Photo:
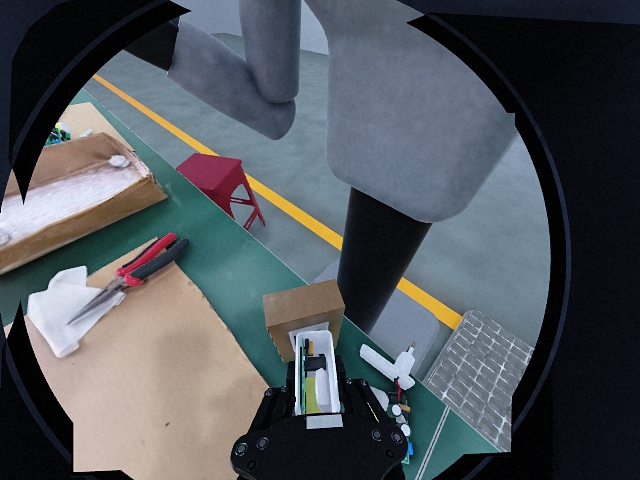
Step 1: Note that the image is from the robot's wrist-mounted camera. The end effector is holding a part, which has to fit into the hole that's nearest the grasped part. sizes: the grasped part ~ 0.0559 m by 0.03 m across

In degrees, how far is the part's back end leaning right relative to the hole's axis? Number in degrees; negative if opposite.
-10
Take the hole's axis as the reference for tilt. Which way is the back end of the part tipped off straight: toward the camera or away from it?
The back end is tipped toward the camera.
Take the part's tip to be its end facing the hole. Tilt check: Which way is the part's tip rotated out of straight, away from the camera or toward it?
The tip is rotated 12° away from the camera.
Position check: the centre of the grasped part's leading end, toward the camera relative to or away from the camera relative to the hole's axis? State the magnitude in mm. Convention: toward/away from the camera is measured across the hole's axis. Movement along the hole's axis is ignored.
Can't tell exactly from this view: probably between 11.0 mm toward and 3.0 mm away. I'd look again from closer, or from another side.
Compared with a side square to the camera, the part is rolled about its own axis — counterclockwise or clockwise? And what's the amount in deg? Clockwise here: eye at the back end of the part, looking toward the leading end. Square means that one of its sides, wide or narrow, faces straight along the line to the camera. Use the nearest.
1° clockwise
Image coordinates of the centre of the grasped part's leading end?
(313, 346)
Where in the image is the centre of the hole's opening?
(309, 338)
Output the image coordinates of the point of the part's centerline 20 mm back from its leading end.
(315, 369)
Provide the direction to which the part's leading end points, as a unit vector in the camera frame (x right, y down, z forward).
[-0.07, -0.62, 0.78]
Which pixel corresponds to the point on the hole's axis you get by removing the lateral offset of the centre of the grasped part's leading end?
(311, 347)
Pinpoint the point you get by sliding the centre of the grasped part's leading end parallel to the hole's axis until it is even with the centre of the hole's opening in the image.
(312, 337)
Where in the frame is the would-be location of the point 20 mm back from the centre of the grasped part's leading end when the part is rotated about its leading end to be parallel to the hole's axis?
(319, 370)
